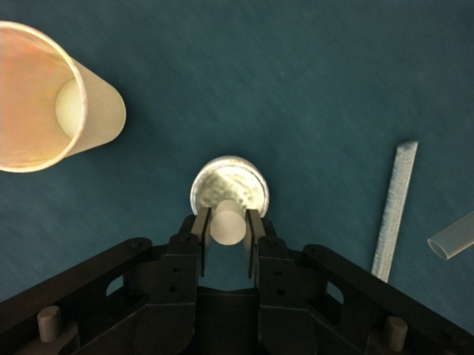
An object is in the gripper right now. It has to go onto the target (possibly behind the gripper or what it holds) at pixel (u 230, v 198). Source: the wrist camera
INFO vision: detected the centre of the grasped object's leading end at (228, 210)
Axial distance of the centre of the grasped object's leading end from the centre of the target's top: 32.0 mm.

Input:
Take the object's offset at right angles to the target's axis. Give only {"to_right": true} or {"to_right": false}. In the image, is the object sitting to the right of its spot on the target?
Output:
{"to_right": false}
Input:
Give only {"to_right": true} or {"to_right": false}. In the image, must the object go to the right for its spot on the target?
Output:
{"to_right": true}
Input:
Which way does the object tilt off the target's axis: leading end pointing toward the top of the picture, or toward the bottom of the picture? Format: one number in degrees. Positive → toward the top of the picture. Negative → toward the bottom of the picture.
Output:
+7
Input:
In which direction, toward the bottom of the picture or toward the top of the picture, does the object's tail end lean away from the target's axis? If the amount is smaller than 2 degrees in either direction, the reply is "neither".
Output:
down
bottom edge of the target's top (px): (230, 232)
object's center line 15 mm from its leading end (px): (228, 220)
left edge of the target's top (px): (194, 198)
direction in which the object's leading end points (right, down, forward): [-0.02, -0.28, 0.96]
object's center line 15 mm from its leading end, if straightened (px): (228, 217)
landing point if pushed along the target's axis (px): (228, 198)
